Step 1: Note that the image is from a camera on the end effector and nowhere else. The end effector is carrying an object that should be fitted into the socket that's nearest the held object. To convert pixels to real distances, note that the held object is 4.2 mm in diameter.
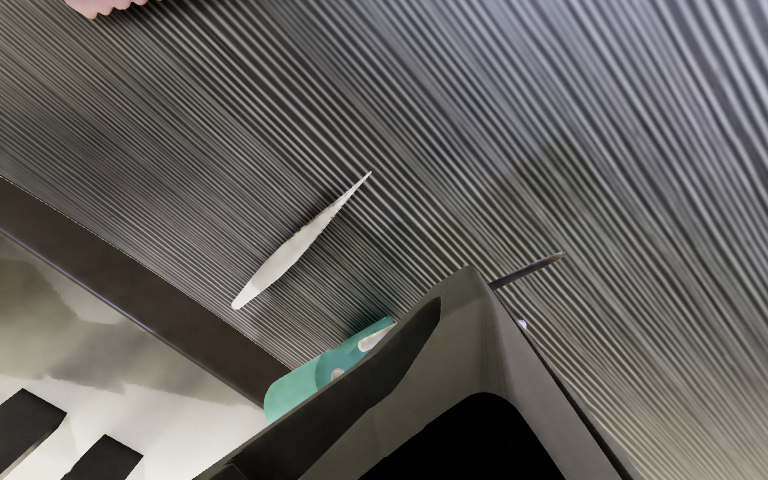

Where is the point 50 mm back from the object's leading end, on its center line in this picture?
(471, 295)
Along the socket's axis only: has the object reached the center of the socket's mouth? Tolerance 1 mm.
No
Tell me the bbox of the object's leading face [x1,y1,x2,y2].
[357, 339, 367, 352]
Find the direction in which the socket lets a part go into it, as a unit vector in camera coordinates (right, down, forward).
[-0.68, 0.53, 0.50]
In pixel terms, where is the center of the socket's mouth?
(339, 377)
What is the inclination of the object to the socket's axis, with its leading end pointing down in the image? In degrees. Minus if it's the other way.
-3
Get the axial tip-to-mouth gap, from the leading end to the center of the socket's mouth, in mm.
10.2 mm
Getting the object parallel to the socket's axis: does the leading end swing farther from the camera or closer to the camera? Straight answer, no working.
Closer
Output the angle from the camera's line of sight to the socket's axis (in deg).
40°
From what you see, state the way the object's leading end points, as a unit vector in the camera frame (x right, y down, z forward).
[-0.58, 0.48, 0.65]
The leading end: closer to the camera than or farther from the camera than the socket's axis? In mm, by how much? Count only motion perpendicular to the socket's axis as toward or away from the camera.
Farther, 6.3 mm
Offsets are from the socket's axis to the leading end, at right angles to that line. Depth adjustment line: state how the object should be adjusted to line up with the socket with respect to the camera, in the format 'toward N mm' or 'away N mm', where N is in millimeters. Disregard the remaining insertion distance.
toward 6.3 mm
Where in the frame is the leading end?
(362, 345)
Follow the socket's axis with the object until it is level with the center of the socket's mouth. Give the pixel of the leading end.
(344, 355)
